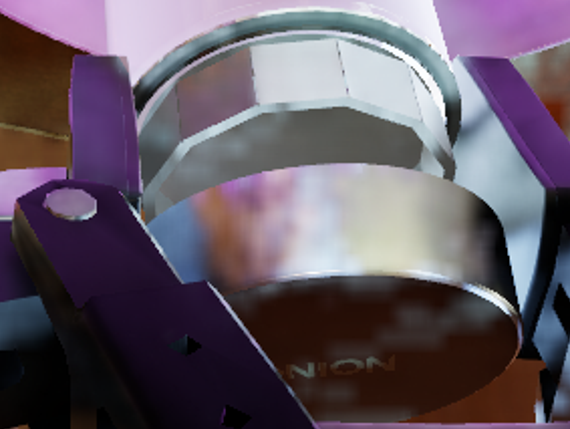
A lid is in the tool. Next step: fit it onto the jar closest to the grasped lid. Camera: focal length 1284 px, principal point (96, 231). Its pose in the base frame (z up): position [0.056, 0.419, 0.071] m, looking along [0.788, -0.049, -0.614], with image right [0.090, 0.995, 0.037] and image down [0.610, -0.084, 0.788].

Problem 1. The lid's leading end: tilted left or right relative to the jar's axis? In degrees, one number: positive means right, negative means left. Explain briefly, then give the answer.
Leading end at (309, 265)
10 mm back along its center line: (318, 344)
If it were straight, that would be at (321, 338)
The difference has a component of 4.2 px left
At about 9.15 px/mm, that's 4.2 / 9.15 = 0.5 mm
Its rear end leans asin(0.5 / 10) = 3° that way, so its leading end points right
Final answer: 3

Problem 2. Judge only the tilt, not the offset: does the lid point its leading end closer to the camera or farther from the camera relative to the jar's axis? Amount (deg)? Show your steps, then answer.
Leading end at (309, 265)
10 mm back along its center line: (318, 344)
If it were straight, that would be at (321, 338)
The difference has a component of 6.2 px farther from the camera
At about 4.83 px/mm, that's 6.2 / 4.83 = 1.3 mm
Its rear end leans asin(1.3 / 10) = 7° that way, so its leading end points closer to the camera
Final answer: Closer, 7°

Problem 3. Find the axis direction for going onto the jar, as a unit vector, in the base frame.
[0.00, 0.00, -1.00]

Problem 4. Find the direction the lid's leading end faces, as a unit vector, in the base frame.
[-0.13, 0.03, -0.99]

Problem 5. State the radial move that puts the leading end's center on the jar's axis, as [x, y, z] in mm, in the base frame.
[0.3, -0.1, 0.0]

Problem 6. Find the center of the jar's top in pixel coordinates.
(298, 206)

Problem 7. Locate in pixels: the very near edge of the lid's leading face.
(290, 166)

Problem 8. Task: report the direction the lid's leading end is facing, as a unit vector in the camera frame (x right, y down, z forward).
[-0.02, -0.86, 0.50]

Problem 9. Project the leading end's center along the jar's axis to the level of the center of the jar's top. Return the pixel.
(298, 204)
